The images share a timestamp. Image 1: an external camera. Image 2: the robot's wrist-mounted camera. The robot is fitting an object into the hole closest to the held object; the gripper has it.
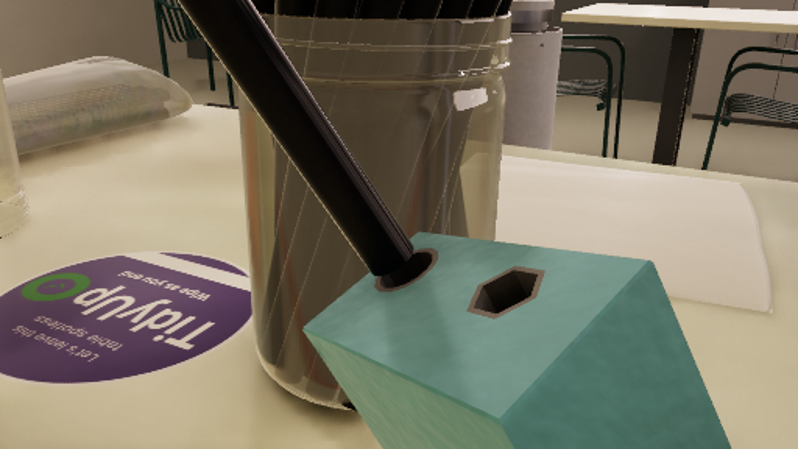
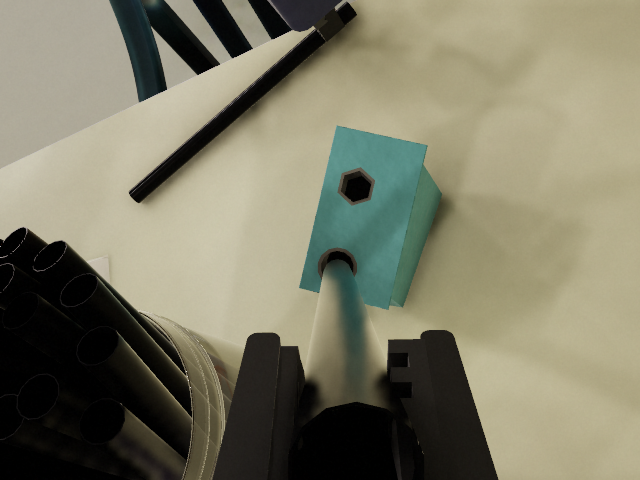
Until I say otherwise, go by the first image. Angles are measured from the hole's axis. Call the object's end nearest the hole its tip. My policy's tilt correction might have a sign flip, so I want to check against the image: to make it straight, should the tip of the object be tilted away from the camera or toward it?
The tip should be tilted toward the camera.

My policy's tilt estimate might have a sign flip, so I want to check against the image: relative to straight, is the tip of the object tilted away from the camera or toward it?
The tip is tilted away from the camera.

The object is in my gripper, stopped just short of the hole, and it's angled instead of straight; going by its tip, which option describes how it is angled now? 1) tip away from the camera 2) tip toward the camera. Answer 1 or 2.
1

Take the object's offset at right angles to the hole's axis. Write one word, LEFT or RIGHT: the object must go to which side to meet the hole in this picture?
RIGHT

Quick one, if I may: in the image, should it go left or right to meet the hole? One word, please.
right

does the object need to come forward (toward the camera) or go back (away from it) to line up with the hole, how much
forward, 1.5 mm

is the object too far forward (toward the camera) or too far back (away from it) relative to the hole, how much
too far back, 1.5 mm

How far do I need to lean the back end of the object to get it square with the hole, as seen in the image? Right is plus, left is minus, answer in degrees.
3.6°
